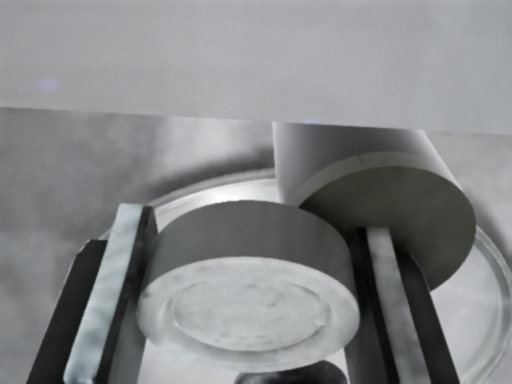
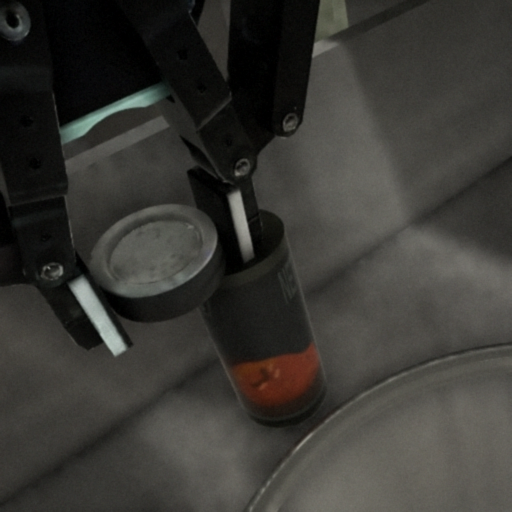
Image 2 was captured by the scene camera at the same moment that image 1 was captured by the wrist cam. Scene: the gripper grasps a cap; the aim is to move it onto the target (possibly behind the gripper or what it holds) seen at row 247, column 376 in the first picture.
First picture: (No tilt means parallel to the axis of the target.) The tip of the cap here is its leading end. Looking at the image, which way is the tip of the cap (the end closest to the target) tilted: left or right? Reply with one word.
right
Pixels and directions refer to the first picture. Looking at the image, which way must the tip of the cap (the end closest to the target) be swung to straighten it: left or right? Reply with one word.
left
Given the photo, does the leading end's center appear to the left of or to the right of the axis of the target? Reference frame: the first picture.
Left
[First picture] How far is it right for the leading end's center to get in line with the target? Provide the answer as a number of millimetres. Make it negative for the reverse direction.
26.4
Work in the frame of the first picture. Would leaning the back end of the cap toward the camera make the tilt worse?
No
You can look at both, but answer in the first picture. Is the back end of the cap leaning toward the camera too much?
No
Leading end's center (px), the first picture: [250, 268]
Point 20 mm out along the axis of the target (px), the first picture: [404, 327]
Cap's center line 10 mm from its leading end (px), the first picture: [249, 313]
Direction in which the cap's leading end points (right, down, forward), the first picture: [0.01, -0.70, 0.71]
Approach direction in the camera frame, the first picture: [-0.01, -0.58, 0.81]
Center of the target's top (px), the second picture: [228, 240]
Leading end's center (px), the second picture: [165, 273]
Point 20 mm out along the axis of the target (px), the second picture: [212, 192]
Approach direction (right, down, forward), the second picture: [0.25, 0.78, 0.58]
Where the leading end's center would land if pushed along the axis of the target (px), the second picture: [169, 282]
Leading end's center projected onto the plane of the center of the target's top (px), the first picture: [250, 254]
